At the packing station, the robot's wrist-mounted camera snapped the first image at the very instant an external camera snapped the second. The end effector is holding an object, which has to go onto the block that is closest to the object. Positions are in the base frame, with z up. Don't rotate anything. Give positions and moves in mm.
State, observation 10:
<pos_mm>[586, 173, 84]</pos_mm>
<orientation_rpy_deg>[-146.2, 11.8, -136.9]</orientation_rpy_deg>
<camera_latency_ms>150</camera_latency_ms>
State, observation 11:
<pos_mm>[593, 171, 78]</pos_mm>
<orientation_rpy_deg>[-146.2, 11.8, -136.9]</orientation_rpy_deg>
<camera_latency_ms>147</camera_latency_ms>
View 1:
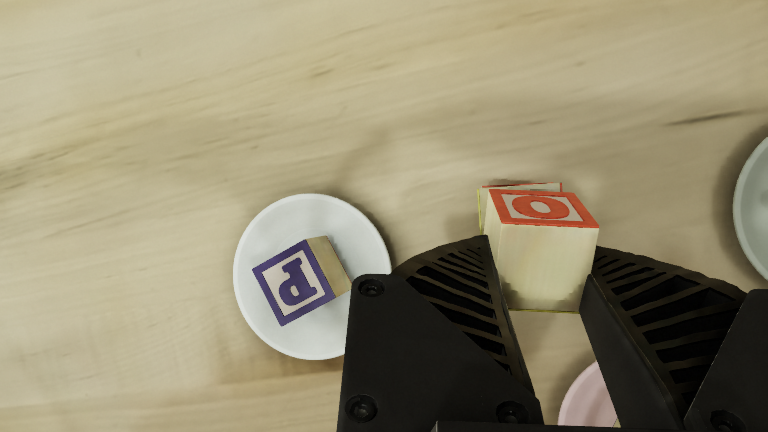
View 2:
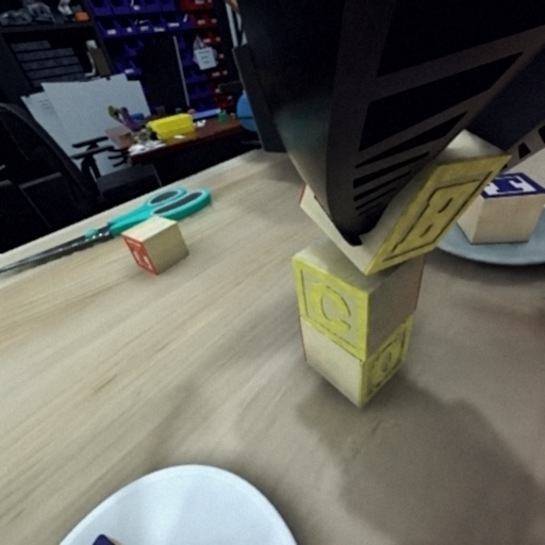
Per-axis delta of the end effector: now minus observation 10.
[7, -2, -6]
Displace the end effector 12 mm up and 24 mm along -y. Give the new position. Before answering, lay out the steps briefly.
Now at [593, 171, 78]
Move by [0, -24, 12]
x: 593 + 0 = 593
y: 171 - 24 = 147
z: 78 + 12 = 90
So: [593, 147, 90]
